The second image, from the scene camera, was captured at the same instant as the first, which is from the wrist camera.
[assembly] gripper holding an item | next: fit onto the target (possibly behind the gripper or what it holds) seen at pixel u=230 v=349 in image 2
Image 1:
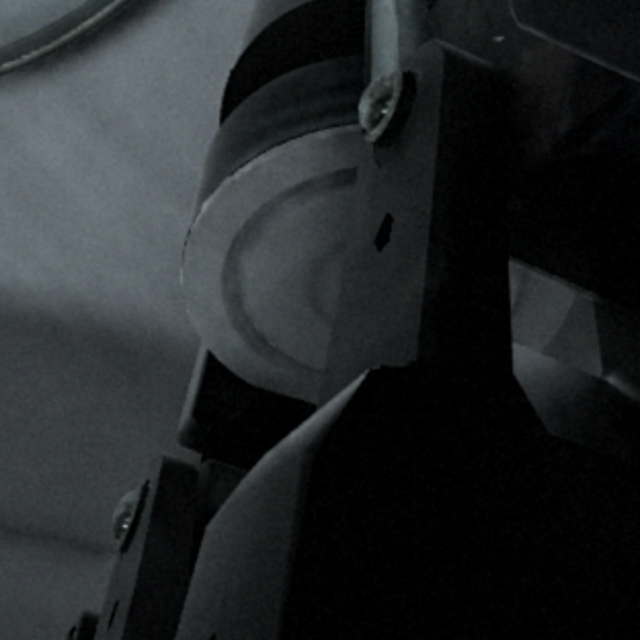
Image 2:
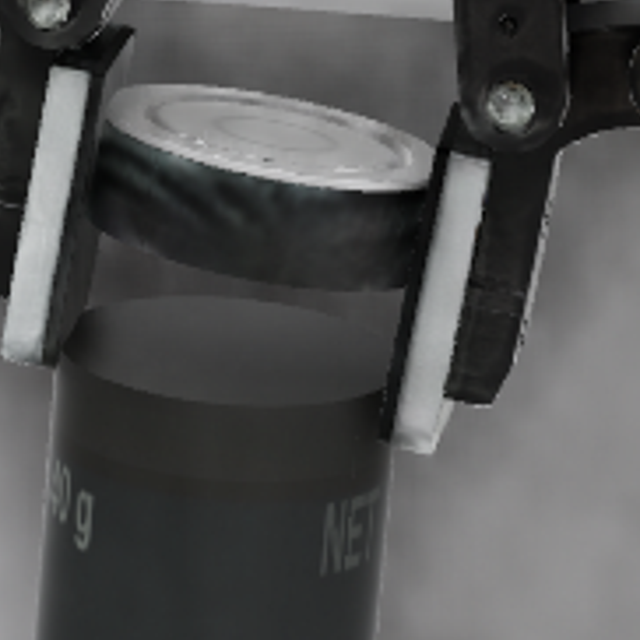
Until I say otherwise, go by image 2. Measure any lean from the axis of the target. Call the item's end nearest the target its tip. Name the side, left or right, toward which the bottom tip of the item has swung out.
left
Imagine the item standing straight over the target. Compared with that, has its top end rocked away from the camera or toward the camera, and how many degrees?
Away from the camera, 4 degrees.
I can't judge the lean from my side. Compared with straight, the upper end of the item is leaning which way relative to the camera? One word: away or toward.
away
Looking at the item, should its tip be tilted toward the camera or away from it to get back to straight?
away
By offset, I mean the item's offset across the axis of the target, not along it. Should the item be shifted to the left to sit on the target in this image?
Yes
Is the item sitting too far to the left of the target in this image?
No
